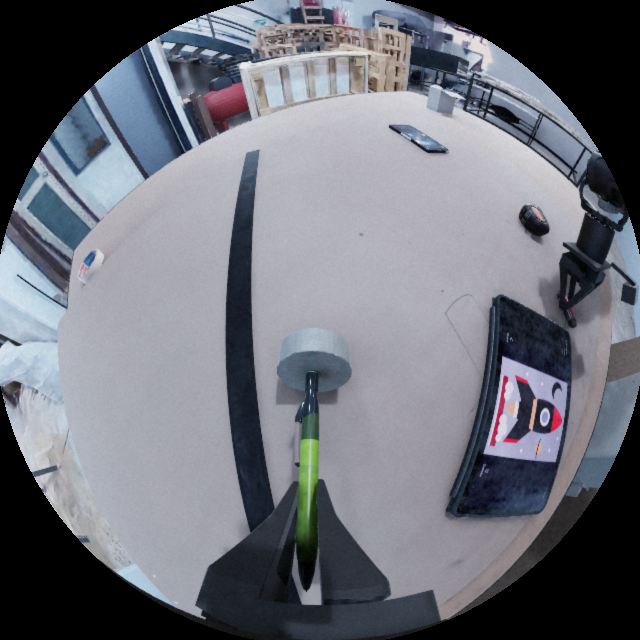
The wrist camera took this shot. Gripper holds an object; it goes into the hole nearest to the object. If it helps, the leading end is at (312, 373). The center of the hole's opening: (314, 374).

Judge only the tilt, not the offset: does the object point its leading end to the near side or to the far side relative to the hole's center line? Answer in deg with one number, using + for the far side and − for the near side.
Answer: -1.2

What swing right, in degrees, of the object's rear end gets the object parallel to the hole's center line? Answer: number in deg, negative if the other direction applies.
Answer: -0.1

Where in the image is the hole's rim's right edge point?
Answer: (321, 374)

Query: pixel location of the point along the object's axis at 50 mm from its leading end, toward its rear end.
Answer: (309, 438)

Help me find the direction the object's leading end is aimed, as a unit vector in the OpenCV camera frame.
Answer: [0.01, -0.69, 0.72]

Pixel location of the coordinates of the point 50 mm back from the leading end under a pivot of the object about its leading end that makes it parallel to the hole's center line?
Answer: (309, 437)

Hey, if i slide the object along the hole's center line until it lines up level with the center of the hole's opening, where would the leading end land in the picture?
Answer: (312, 372)
